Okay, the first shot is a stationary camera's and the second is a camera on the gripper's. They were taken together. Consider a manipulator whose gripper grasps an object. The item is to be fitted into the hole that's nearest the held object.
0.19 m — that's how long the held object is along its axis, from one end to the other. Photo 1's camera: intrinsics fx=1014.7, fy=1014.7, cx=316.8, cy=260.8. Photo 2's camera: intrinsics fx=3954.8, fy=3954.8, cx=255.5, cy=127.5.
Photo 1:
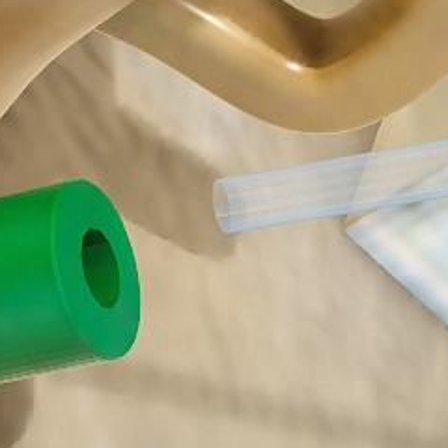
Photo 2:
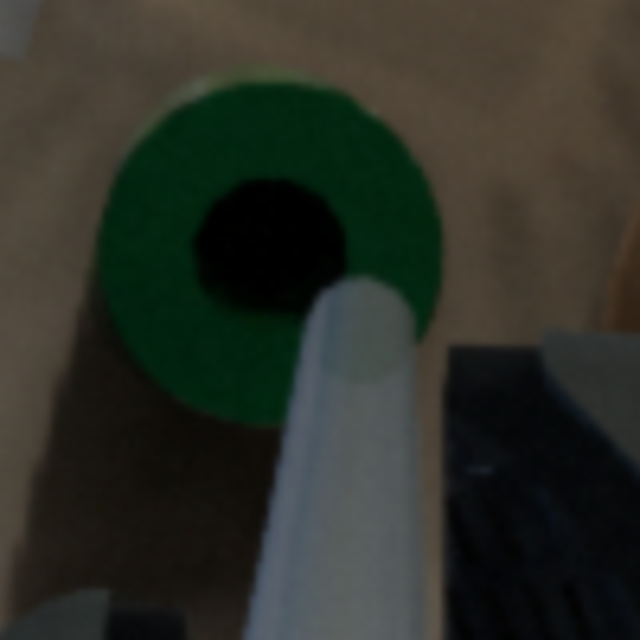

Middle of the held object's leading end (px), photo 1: (221, 206)
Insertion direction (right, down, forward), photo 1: [-0.95, 0.21, 0.22]
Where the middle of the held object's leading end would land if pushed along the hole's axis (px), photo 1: (108, 232)
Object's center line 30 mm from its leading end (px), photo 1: (427, 171)
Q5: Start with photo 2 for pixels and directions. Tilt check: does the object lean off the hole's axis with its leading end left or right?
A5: Right
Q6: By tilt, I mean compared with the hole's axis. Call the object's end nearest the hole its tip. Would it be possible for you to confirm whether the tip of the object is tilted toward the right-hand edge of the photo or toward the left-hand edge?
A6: It is tilted toward the right-hand edge.
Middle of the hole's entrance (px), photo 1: (101, 268)
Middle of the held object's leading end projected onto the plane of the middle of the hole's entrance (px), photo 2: (349, 309)
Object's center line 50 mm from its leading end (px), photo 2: (354, 424)
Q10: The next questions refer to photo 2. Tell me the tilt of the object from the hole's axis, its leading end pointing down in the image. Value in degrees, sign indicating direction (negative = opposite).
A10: -1
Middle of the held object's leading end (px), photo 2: (360, 331)
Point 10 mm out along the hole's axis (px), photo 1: (165, 253)
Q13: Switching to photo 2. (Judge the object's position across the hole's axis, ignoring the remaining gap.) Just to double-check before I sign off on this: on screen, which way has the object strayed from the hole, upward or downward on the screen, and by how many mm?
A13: Downward, 4.2 mm
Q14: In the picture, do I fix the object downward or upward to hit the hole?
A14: Fix it upward in the picture.
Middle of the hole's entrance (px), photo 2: (271, 254)
